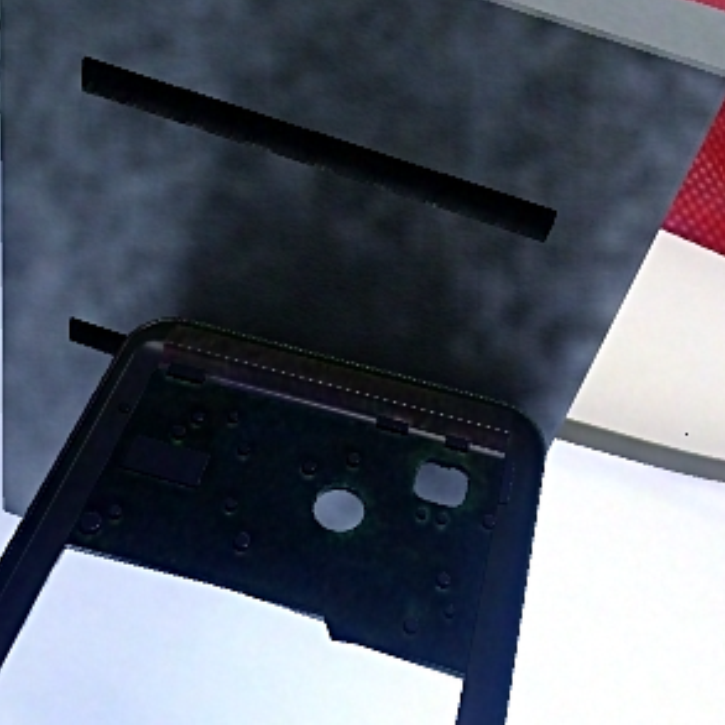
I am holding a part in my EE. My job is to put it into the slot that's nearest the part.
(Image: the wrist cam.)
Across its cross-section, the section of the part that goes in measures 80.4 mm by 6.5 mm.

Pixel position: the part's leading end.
[342, 368]

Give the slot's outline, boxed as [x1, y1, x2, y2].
[68, 316, 459, 469]

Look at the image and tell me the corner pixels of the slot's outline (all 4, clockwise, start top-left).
[69, 316], [459, 447], [450, 469], [68, 340]

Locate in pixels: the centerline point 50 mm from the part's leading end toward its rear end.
[258, 609]

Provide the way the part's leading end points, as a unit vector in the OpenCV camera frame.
[0.21, -0.58, 0.78]

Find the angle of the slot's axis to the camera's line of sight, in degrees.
53.1°

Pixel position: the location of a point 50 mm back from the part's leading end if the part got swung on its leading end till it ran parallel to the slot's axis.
[254, 607]

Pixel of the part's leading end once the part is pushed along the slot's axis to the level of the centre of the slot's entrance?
[343, 367]

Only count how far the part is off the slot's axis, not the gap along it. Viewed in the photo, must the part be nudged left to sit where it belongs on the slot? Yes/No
Yes

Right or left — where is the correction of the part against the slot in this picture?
Left

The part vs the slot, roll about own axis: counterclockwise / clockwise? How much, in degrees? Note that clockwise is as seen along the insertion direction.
Counterclockwise, 5.2°

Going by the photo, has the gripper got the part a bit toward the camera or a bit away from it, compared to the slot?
A bit toward the camera, 16.7 mm.
